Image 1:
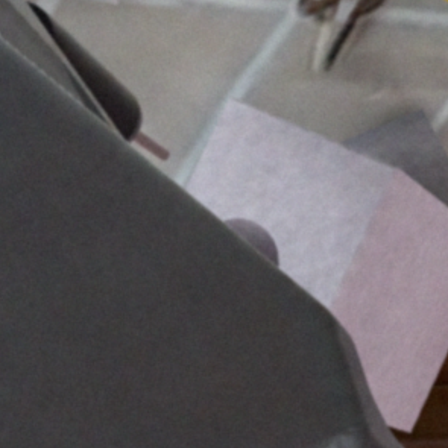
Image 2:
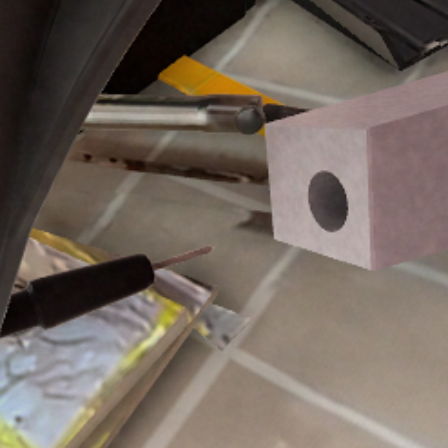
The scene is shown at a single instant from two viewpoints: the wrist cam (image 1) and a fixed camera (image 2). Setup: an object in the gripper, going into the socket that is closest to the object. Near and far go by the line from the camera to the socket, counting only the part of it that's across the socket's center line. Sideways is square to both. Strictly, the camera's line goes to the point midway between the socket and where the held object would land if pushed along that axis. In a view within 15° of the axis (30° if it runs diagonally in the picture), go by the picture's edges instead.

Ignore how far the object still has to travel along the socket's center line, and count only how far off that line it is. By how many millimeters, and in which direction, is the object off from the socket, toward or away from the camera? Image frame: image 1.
5.1 mm away from the camera
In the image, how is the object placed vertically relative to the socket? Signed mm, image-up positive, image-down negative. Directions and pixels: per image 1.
+7.5 mm
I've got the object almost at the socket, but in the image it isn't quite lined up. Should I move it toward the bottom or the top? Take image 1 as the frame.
bottom
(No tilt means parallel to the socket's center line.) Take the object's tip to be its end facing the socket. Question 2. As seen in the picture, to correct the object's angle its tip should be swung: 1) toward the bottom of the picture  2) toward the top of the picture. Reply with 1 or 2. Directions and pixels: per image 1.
2
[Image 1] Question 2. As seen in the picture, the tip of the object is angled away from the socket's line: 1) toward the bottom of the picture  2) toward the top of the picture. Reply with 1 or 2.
1
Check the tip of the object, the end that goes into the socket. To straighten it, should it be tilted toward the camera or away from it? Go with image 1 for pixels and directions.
Away from it
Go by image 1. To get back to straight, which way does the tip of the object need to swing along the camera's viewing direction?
Away from the camera
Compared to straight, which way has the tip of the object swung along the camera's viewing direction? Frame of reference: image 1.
Toward the camera
